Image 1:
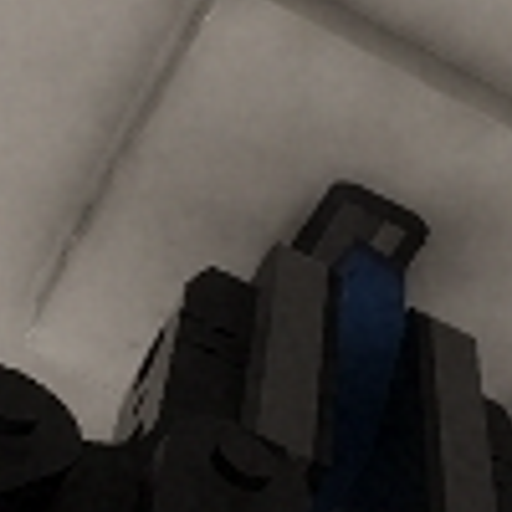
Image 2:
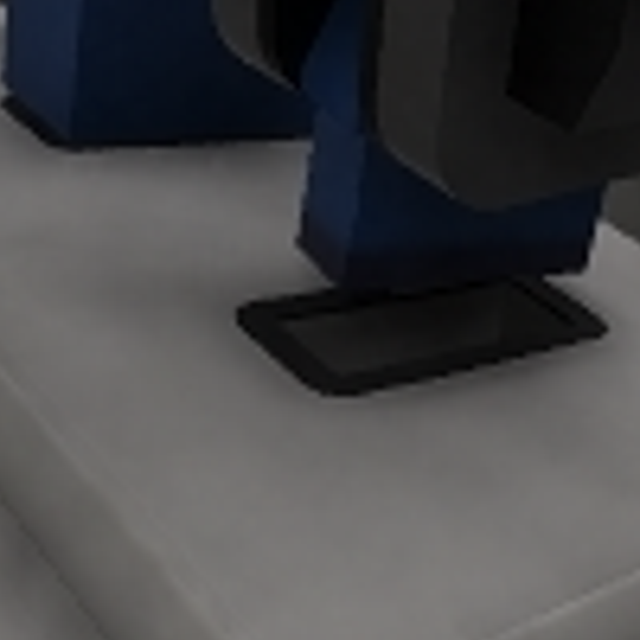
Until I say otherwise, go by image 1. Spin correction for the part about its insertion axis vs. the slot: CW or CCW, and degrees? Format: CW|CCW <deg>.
CCW 8
